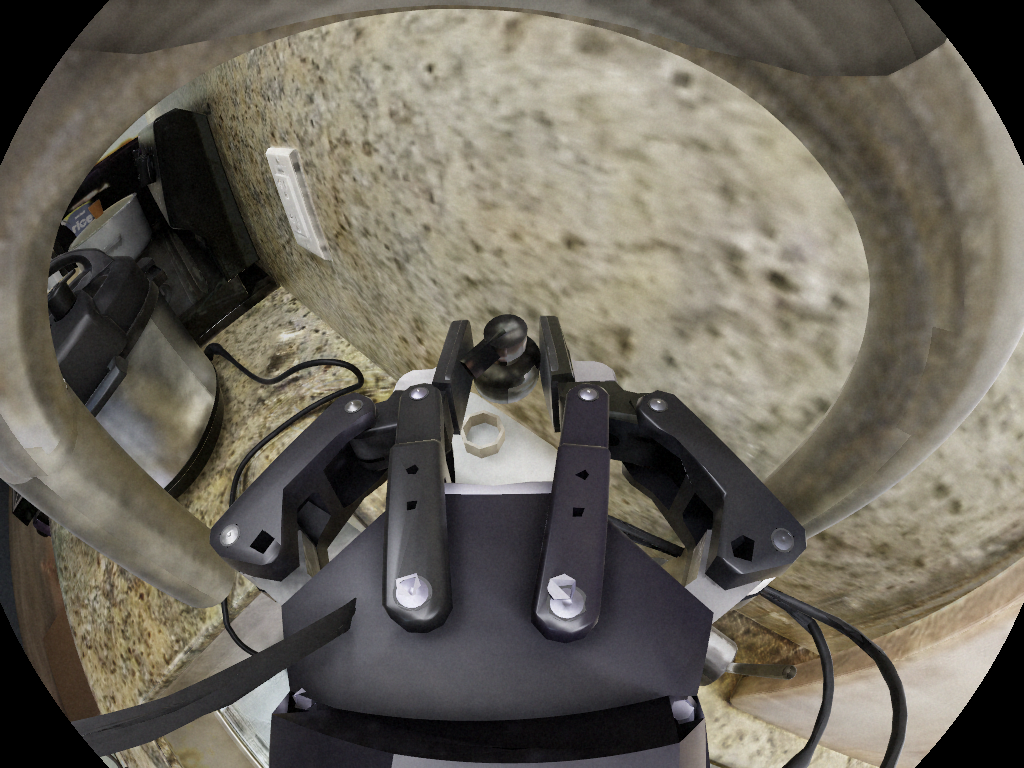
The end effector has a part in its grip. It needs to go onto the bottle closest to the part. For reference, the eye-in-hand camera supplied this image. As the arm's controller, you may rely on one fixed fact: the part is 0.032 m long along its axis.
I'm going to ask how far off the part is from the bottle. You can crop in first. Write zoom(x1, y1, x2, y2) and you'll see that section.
zoom(390, 300, 630, 540)
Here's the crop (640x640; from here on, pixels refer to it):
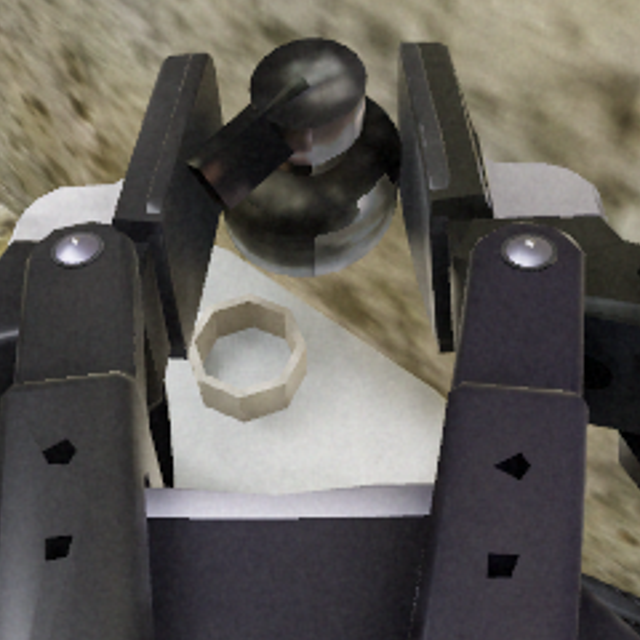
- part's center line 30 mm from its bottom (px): (307, 82)
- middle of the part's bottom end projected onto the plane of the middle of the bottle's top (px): (313, 309)
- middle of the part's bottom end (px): (310, 202)
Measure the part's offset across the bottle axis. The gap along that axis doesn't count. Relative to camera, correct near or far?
Near
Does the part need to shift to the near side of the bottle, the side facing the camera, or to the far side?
near
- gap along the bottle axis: 28.3 mm
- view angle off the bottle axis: 31°
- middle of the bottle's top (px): (245, 343)
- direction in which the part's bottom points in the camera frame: [0.00, 0.46, 0.89]
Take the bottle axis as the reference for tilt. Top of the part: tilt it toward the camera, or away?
Away
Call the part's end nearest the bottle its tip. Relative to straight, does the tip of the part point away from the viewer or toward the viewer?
away
